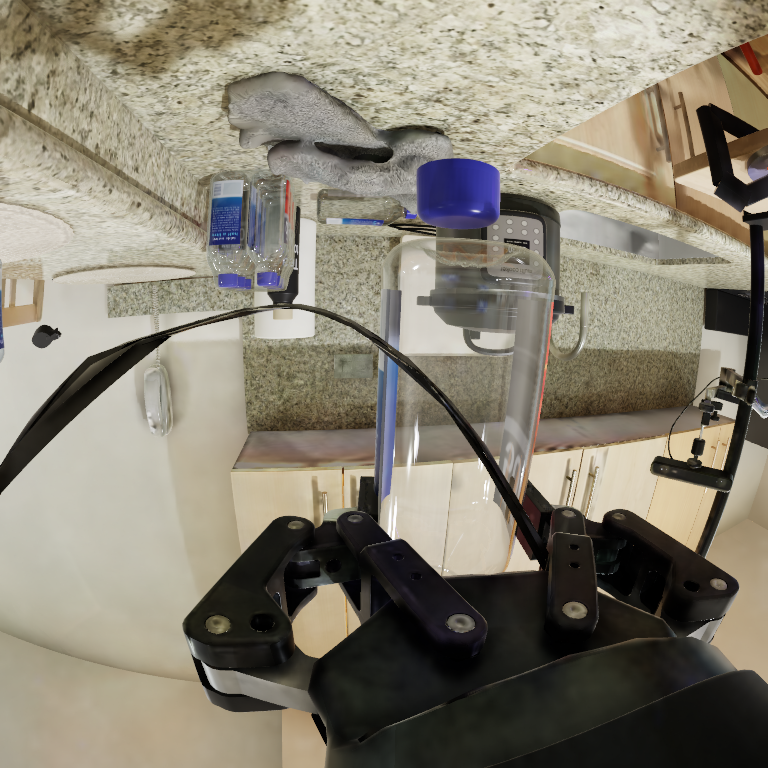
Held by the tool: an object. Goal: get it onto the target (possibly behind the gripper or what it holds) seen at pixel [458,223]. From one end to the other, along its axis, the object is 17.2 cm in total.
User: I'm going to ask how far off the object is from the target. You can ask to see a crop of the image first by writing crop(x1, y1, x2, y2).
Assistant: crop(310, 140, 620, 450)
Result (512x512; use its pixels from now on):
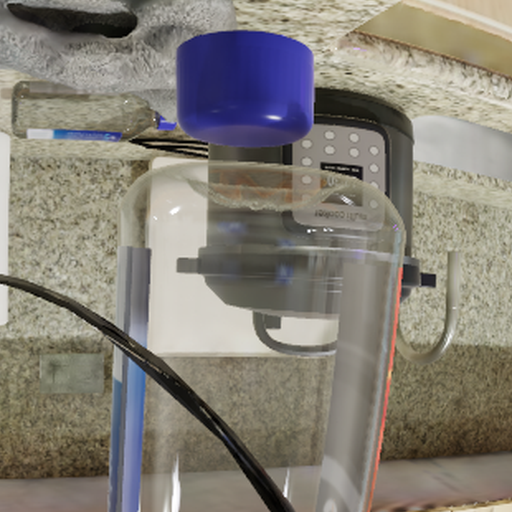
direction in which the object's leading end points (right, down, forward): [0.04, -0.97, -0.24]

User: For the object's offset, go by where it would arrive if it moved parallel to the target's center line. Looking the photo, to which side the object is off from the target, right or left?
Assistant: Right
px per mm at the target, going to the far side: 1.0
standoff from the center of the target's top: 0.0083 m
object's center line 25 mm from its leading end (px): (254, 284)
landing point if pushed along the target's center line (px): (260, 142)

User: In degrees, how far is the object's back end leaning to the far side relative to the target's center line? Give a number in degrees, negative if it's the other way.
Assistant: 2

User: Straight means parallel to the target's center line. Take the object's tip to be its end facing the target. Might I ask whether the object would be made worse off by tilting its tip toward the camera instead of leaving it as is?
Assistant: Yes
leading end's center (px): (259, 176)

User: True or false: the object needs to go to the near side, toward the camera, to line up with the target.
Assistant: True

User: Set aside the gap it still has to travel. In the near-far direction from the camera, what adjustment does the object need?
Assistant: Move it nearer the camera.

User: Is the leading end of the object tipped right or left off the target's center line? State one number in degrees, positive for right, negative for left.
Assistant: 2

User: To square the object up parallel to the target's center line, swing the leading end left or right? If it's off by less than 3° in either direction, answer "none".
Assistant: none
